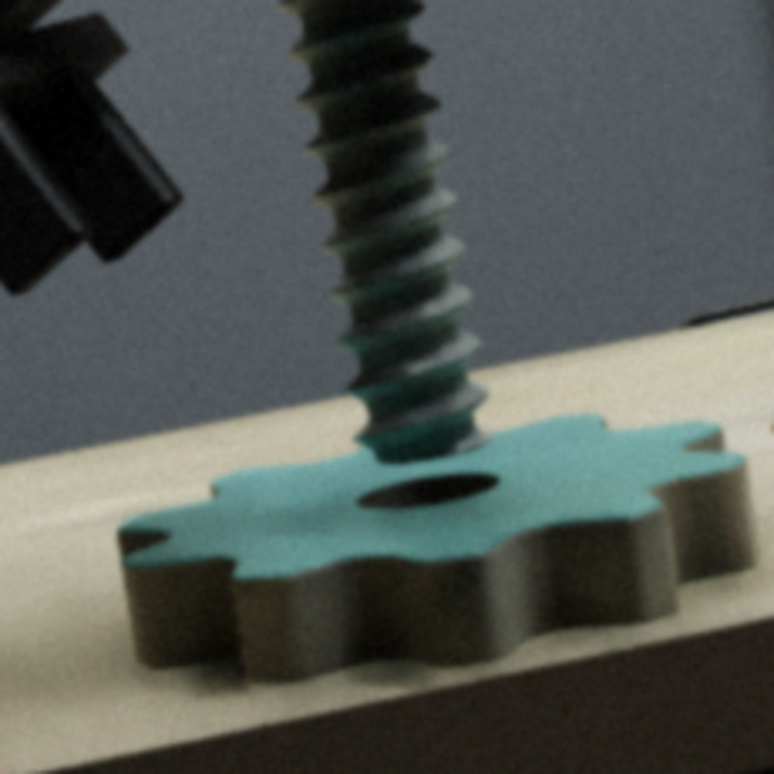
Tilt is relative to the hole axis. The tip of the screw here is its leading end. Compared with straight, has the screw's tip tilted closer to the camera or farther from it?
Closer to the camera.

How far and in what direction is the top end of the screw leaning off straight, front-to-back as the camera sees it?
4° away from the camera

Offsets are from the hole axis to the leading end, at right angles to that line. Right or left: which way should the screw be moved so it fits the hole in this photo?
left
